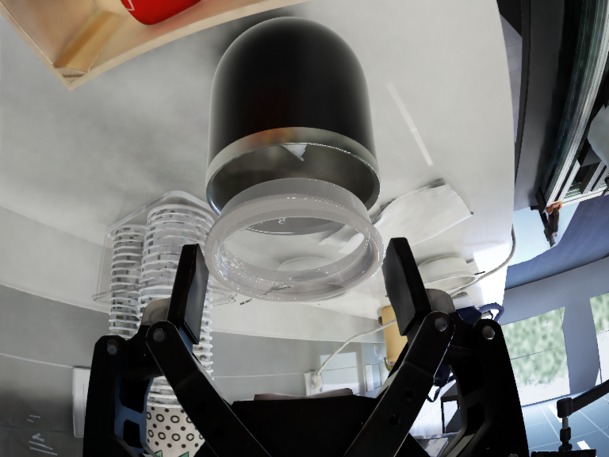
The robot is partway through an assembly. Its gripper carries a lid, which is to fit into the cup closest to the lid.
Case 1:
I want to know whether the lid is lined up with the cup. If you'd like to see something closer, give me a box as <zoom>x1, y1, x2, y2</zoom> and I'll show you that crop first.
<zoom>150, 20, 460, 330</zoom>
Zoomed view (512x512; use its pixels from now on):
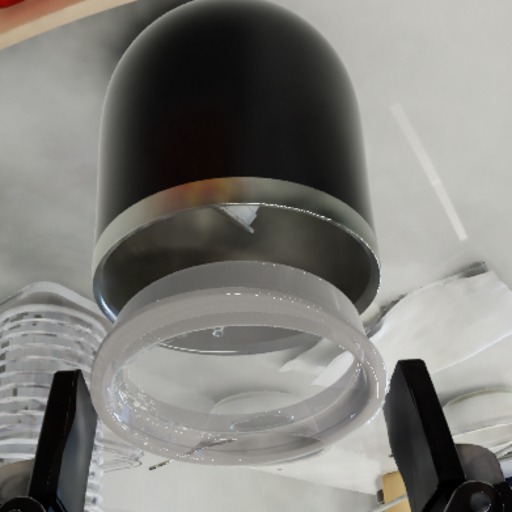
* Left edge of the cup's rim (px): (101,303)
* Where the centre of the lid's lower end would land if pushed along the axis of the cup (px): (237,317)
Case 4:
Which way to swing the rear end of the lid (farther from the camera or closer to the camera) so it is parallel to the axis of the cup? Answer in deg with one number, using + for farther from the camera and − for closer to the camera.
12
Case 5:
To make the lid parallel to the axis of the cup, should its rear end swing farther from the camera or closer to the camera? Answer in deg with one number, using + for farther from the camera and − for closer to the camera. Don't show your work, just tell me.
12
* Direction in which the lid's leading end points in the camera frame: [-0.06, -0.79, 0.61]
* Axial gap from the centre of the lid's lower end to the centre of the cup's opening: 11 mm
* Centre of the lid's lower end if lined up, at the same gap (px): (238,334)
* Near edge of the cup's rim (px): (233,206)
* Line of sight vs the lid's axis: 54°
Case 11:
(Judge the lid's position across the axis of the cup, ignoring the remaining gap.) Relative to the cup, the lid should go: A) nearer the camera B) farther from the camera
A
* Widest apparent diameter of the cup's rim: 274 px
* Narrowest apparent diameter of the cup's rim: 145 px
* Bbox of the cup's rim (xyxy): [98, 208, 372, 353]
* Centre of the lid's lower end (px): (238,352)
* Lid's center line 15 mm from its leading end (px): (241,398)
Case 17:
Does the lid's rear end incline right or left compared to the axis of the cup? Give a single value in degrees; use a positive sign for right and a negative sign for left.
0
